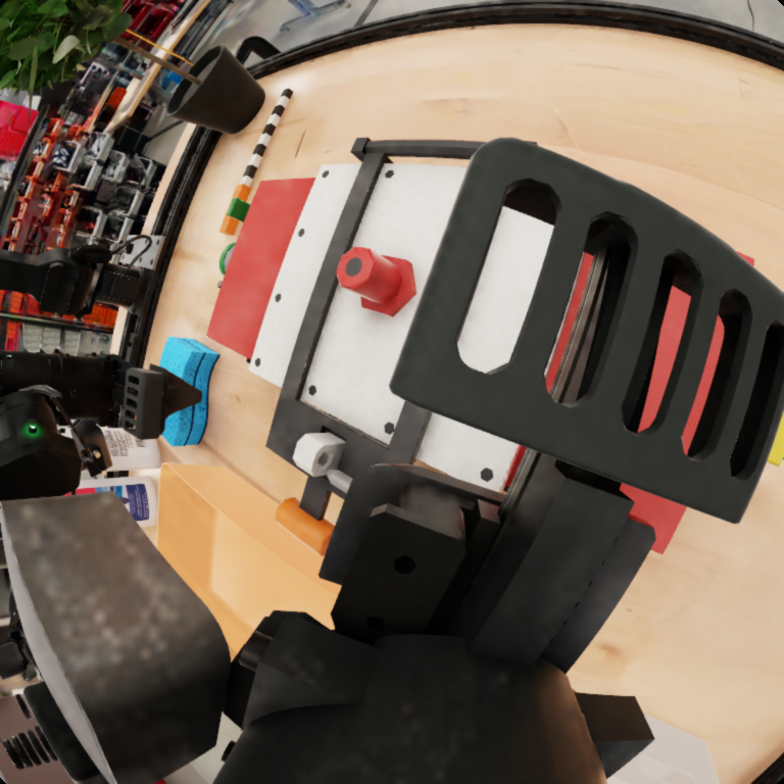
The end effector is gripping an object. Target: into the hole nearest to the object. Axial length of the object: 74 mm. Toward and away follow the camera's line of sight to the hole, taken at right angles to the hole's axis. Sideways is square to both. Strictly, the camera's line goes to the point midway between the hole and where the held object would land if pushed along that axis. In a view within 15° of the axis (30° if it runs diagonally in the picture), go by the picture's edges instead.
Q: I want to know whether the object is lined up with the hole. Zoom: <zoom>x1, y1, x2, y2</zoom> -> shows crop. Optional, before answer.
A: <zoom>280, 410, 390, 520</zoom>
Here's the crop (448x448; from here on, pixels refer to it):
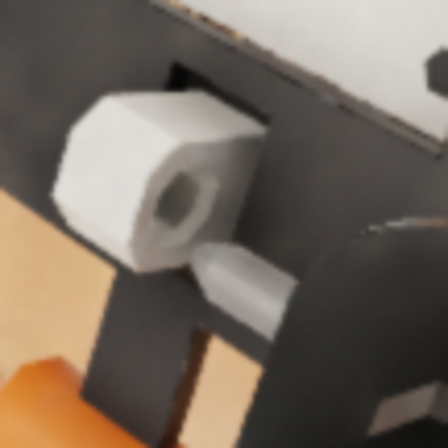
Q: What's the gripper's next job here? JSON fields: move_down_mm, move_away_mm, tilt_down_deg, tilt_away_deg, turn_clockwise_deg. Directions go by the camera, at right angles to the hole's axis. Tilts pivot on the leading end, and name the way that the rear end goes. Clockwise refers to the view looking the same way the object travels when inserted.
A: {"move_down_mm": -3.8, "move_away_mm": 1.8, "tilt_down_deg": 0, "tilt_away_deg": 1, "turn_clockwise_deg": 0}
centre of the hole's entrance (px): (184, 205)
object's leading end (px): (196, 254)
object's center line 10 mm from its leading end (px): (266, 298)
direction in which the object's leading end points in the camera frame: [-0.80, -0.34, 0.49]
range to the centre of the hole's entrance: 17.0 cm
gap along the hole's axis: 6 mm
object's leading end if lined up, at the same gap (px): (222, 228)
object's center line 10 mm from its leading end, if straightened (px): (267, 298)
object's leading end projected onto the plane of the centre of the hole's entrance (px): (158, 230)
